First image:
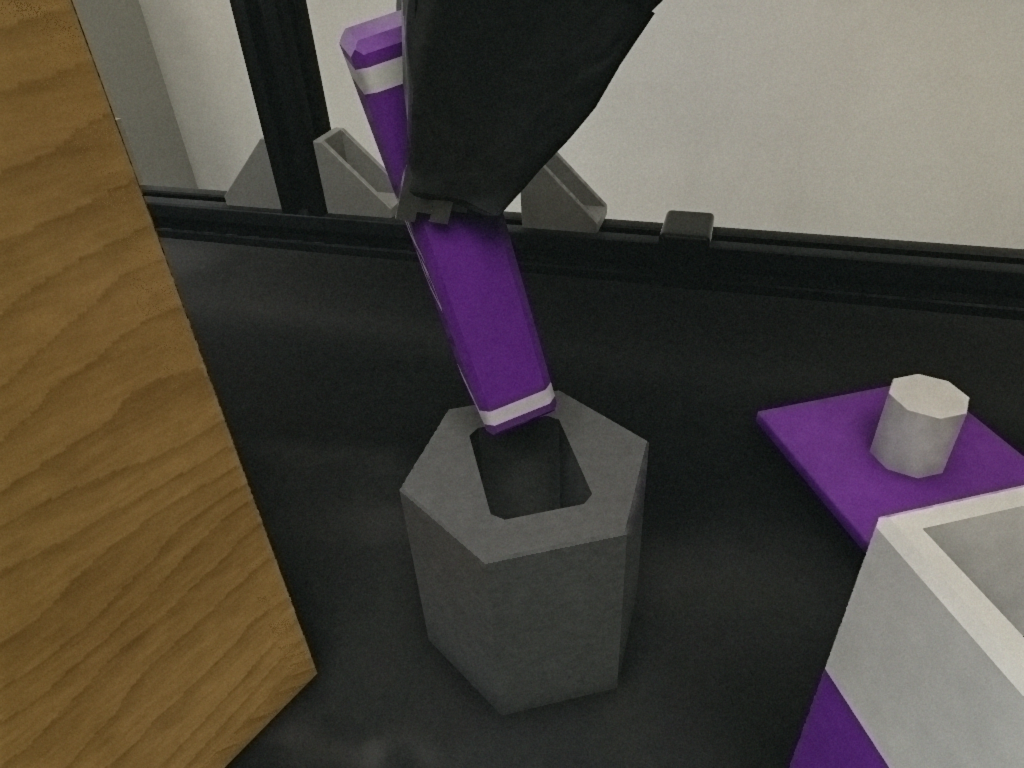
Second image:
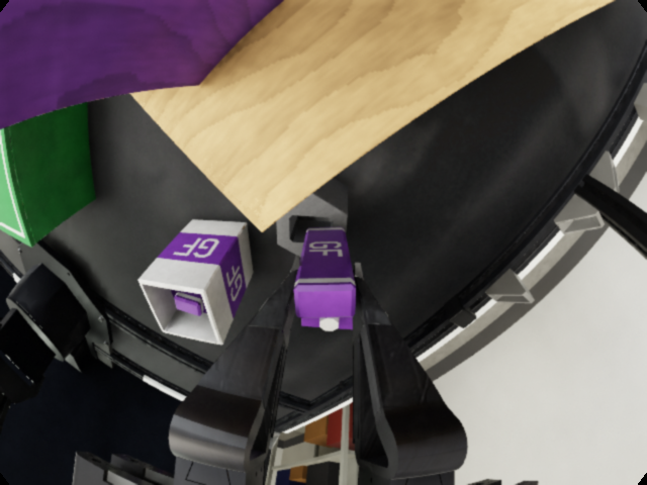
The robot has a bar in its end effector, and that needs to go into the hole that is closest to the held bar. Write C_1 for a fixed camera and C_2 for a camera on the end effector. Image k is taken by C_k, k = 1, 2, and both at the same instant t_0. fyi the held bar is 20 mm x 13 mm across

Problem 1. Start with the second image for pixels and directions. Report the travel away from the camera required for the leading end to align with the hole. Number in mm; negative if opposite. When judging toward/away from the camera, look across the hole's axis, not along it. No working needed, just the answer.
1.8

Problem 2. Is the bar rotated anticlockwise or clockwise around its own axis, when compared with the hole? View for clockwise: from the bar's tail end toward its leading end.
anticlockwise

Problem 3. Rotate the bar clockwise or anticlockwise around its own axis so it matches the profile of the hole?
clockwise

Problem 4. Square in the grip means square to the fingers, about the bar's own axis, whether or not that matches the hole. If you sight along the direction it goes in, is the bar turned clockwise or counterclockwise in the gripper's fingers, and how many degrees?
Counterclockwise, 7.0 degrees

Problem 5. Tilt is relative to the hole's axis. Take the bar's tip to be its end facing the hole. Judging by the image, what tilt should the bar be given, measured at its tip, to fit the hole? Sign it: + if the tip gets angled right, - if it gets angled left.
1.6°

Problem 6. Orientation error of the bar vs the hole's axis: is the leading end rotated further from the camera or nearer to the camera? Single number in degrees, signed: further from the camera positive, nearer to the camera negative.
11.8

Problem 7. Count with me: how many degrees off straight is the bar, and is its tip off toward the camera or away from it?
11.8 degrees, away from the camera.
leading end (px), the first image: (510, 398)
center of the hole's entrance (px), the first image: (527, 463)
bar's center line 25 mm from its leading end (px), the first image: (471, 278)
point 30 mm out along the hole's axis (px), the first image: (520, 319)
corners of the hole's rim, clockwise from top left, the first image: (467, 429), (556, 413), (595, 501), (492, 522)
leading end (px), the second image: (325, 237)
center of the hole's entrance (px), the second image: (310, 230)
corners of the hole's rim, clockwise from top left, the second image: (289, 215), (333, 218), (331, 245), (289, 241)
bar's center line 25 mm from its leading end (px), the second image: (325, 256)
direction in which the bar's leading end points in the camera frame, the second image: [0.01, -0.35, 0.94]
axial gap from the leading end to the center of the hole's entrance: 8.2 mm
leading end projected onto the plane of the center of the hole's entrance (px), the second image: (326, 230)
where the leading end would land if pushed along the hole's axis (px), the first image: (512, 432)

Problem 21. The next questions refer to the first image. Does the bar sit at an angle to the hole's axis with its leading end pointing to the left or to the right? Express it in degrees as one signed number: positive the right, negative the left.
11.8

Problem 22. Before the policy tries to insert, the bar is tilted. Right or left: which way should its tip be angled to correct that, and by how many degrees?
Left, 11.8 degrees
